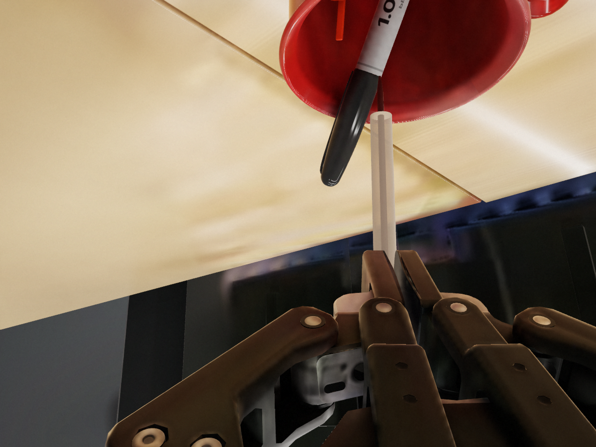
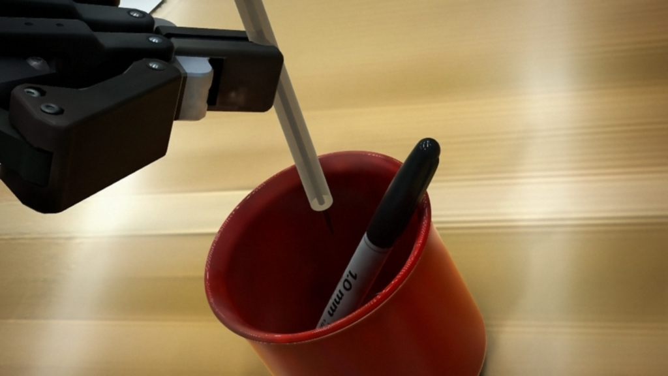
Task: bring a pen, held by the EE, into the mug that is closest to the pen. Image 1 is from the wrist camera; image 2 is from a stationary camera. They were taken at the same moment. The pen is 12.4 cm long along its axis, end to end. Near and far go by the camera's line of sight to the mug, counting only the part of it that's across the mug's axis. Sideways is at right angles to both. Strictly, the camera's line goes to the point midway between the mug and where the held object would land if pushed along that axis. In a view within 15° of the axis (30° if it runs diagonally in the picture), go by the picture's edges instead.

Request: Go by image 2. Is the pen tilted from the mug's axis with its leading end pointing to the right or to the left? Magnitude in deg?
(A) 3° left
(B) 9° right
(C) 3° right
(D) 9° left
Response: D
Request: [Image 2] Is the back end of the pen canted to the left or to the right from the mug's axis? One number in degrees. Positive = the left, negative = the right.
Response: -9
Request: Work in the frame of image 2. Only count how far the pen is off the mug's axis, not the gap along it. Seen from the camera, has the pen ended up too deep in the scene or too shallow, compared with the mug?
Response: Too shallow
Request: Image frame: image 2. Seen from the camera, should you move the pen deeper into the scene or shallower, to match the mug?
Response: Deeper
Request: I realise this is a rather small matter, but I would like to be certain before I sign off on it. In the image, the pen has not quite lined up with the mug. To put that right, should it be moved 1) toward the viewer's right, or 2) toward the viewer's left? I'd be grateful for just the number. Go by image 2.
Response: 2
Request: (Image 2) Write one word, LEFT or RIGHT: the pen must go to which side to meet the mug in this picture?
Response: LEFT
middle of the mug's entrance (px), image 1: (399, 60)
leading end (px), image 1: (379, 76)
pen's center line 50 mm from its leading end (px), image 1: (383, 204)
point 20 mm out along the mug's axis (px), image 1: (404, 107)
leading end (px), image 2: (333, 235)
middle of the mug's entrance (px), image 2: (313, 239)
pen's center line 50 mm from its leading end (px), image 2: (295, 129)
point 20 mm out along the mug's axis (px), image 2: (290, 203)
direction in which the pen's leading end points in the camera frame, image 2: [0.25, 0.72, 0.64]
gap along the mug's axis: 1.8 mm
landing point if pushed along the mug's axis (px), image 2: (335, 238)
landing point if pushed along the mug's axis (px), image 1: (379, 72)
